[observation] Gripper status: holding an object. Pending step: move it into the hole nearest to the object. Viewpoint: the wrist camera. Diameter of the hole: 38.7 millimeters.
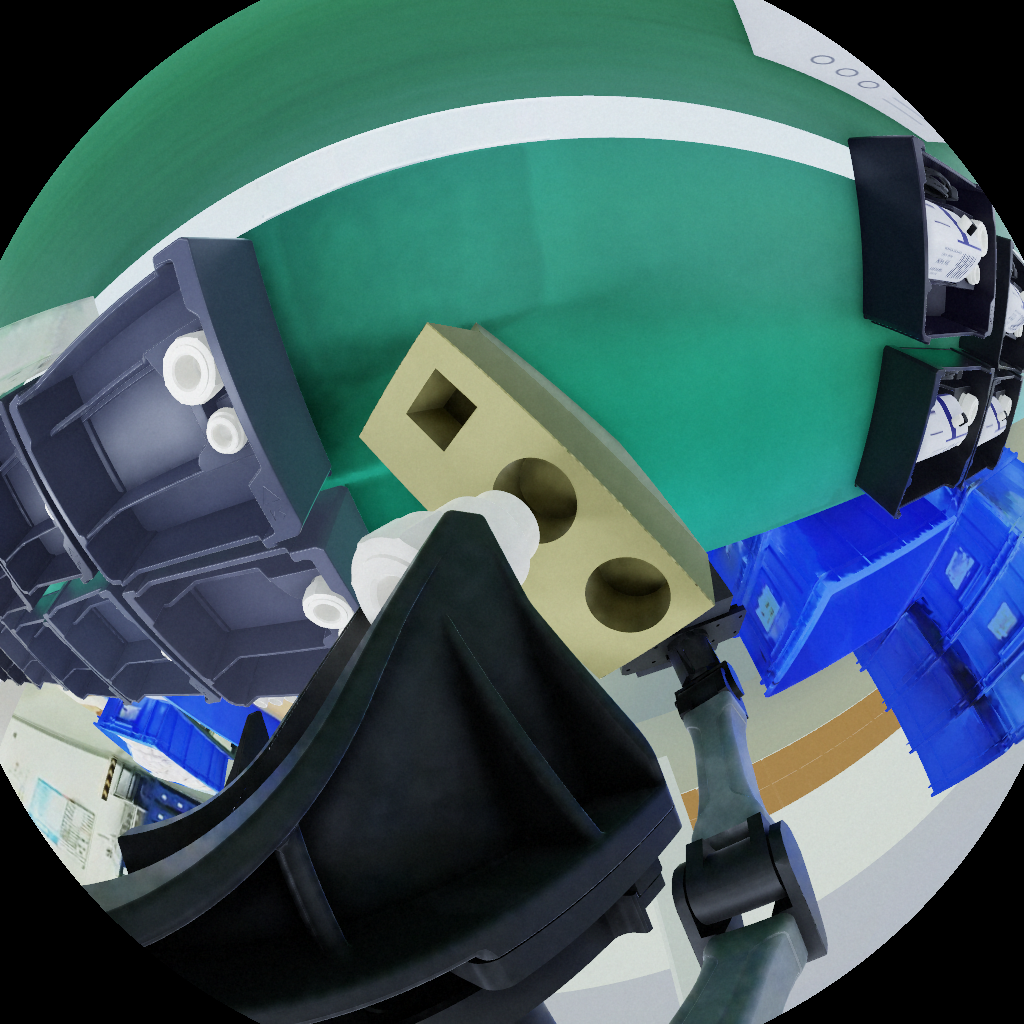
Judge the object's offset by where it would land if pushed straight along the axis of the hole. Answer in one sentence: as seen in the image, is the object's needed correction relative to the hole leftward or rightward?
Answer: Its needed correction is rightward.

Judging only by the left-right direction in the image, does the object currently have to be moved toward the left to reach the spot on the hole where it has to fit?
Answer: No

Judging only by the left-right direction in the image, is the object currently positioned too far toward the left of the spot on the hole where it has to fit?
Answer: Yes

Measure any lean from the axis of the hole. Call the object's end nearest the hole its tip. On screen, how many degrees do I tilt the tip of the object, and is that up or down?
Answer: 5°, down

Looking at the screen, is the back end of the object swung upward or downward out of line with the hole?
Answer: downward

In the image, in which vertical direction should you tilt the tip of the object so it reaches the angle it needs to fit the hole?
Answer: Down

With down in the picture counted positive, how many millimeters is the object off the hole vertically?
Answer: 2 mm

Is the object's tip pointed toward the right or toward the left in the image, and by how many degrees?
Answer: Toward the right, 5°

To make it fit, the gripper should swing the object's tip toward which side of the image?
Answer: Left

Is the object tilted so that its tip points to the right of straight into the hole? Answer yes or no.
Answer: yes
